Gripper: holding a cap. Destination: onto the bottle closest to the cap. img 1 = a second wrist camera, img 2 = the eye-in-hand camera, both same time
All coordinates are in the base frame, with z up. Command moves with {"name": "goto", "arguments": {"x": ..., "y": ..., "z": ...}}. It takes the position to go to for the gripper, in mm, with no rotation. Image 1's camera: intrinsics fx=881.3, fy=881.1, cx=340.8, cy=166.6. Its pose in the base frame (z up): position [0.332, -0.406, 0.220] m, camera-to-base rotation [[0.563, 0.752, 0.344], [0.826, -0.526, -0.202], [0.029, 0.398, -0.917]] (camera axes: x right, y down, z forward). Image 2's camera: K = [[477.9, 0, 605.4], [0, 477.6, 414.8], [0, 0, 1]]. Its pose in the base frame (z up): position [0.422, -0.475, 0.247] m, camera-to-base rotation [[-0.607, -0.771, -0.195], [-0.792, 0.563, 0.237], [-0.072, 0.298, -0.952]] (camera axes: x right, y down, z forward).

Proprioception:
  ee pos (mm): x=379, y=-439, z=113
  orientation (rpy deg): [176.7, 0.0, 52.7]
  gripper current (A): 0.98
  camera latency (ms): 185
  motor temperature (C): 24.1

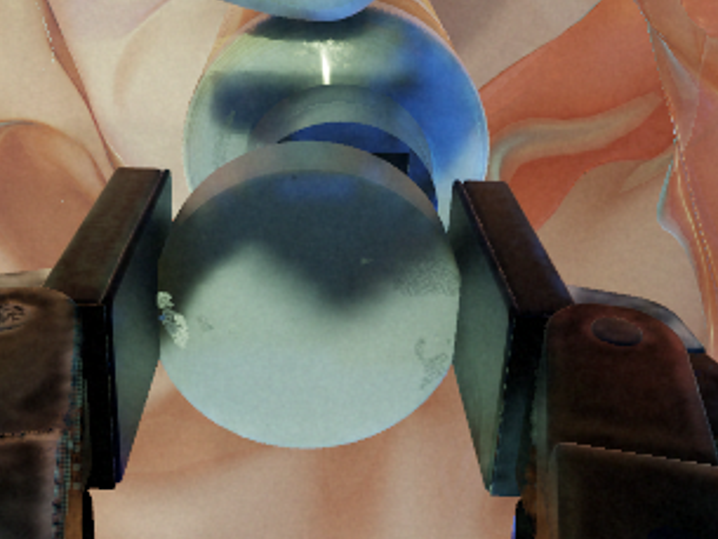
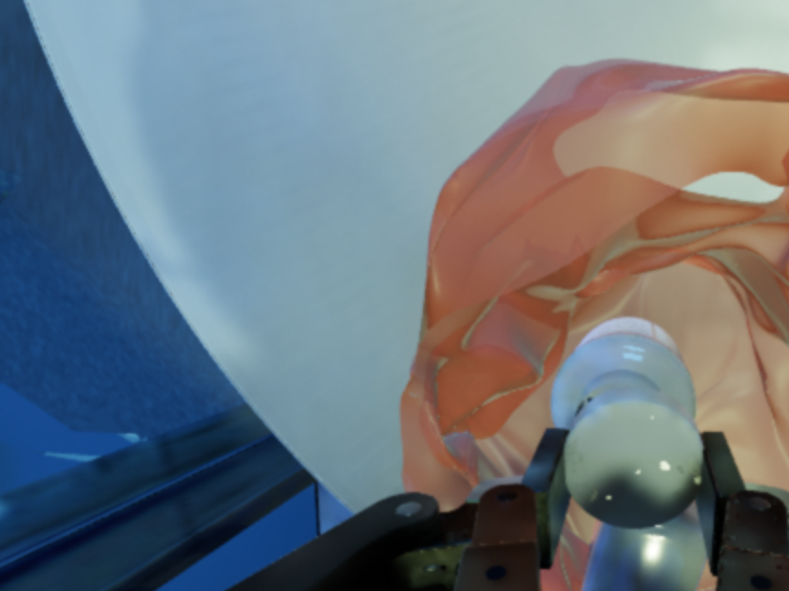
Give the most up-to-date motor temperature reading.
24.1 C

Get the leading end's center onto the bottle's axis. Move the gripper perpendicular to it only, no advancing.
{"name": "goto", "arguments": {"x": 382, "y": -435, "z": 113}}

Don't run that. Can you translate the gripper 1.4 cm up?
{"name": "goto", "arguments": {"x": 379, "y": -439, "z": 127}}
